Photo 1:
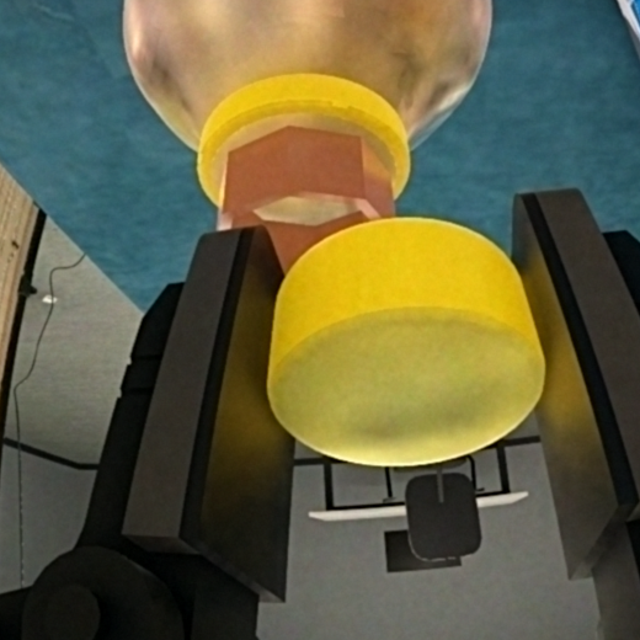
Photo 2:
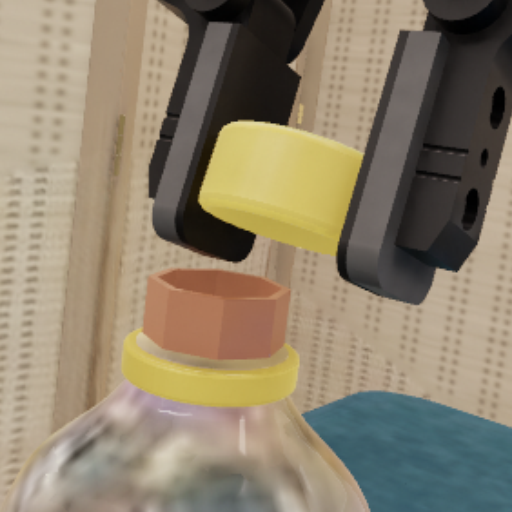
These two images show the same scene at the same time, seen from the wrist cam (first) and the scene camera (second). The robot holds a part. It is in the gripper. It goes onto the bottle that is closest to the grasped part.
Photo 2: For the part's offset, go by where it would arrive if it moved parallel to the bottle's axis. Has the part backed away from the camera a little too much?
No
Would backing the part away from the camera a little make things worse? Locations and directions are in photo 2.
No
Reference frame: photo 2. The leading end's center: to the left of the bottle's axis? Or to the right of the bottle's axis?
Right
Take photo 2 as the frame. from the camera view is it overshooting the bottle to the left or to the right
to the right
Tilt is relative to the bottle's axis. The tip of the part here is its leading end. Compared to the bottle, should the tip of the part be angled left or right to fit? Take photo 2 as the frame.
Right.
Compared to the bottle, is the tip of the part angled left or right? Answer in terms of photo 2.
Left.
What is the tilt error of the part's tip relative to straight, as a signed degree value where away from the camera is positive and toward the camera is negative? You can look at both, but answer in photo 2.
-15°
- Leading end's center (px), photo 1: (400, 309)
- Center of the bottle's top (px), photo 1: (303, 244)
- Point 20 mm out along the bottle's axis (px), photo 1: (306, 394)
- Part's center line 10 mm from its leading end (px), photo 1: (406, 378)
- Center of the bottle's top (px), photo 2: (220, 282)
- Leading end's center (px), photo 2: (283, 233)
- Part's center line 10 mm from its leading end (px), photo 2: (302, 174)
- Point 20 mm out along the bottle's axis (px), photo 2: (234, 165)
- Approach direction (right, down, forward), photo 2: [-0.12, 0.99, 0.11]
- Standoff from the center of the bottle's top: 11 mm
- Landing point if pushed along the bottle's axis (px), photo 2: (275, 298)
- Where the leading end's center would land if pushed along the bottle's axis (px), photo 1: (392, 234)
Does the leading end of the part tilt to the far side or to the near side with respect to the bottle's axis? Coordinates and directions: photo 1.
Far side
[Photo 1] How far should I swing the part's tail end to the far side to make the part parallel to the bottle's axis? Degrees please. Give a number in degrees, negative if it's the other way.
18
